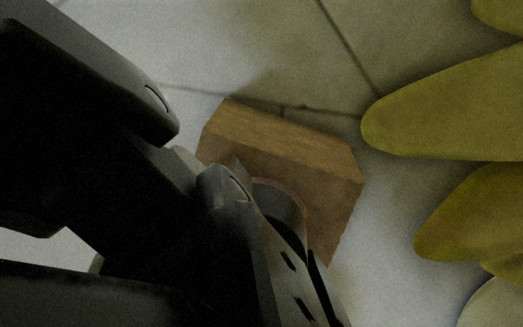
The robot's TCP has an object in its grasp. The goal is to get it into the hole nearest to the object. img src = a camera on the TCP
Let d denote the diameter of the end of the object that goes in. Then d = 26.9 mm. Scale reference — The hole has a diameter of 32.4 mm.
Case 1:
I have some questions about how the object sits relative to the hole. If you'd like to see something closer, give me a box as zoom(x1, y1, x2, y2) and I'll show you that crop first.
zoom(110, 77, 360, 327)
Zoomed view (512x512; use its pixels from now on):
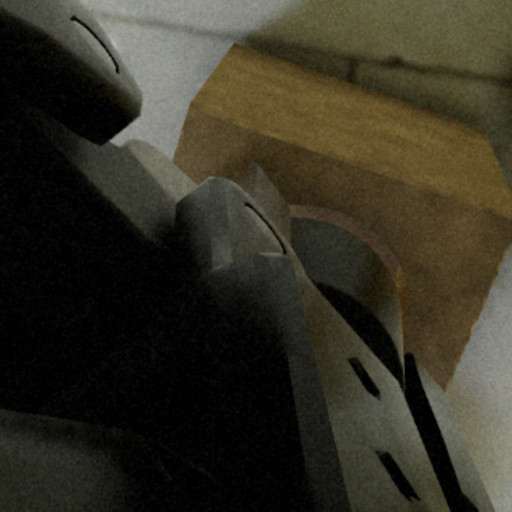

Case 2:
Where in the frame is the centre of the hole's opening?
(300, 308)

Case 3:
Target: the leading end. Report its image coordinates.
(296, 314)

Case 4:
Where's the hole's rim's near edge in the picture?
(316, 204)

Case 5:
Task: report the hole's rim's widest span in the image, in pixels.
221 px

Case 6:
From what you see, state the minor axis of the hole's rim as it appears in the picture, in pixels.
198 px

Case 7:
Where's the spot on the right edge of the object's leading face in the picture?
(399, 331)

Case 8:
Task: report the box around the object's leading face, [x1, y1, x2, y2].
[194, 216, 400, 409]

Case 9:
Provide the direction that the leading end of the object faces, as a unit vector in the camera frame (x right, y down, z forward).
[0.05, -0.23, 0.97]

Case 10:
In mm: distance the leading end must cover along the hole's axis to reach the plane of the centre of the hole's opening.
16.2 mm

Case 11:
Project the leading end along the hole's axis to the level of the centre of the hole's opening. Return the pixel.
(304, 266)

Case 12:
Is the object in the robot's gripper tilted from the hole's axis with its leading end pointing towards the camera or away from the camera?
Away

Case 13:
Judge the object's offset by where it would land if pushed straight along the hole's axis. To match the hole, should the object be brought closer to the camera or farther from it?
Farther
